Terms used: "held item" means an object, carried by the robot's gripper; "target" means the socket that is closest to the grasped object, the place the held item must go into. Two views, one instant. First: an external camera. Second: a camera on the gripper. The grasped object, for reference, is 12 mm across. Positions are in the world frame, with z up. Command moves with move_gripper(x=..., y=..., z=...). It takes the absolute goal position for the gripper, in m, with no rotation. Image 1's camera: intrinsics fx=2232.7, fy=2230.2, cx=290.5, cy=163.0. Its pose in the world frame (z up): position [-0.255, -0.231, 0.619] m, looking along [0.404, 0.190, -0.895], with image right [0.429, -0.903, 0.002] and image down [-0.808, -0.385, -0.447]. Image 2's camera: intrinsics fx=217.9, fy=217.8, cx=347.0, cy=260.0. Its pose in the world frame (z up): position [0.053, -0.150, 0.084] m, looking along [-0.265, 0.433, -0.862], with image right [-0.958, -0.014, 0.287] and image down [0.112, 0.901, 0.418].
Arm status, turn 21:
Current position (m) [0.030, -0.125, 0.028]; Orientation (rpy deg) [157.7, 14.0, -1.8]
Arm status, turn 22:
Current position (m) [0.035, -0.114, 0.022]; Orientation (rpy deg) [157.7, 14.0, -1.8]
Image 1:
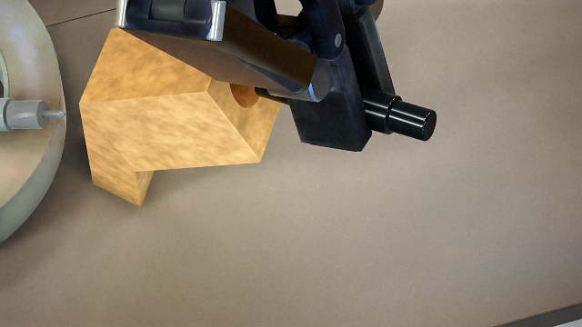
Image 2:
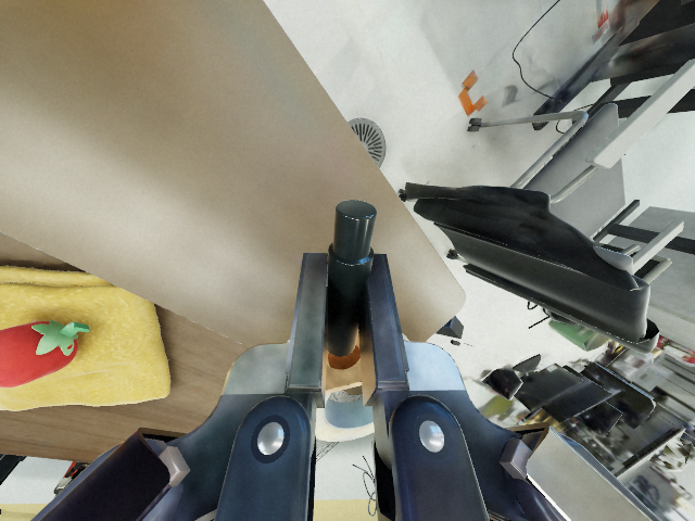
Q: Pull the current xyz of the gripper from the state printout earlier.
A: [0.035, -0.114, 0.022]

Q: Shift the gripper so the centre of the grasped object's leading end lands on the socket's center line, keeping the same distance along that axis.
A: move_gripper(x=0.035, y=-0.114, z=0.022)

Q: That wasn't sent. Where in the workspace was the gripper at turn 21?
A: [0.030, -0.125, 0.028]

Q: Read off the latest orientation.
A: [157.7, 14.0, -1.8]
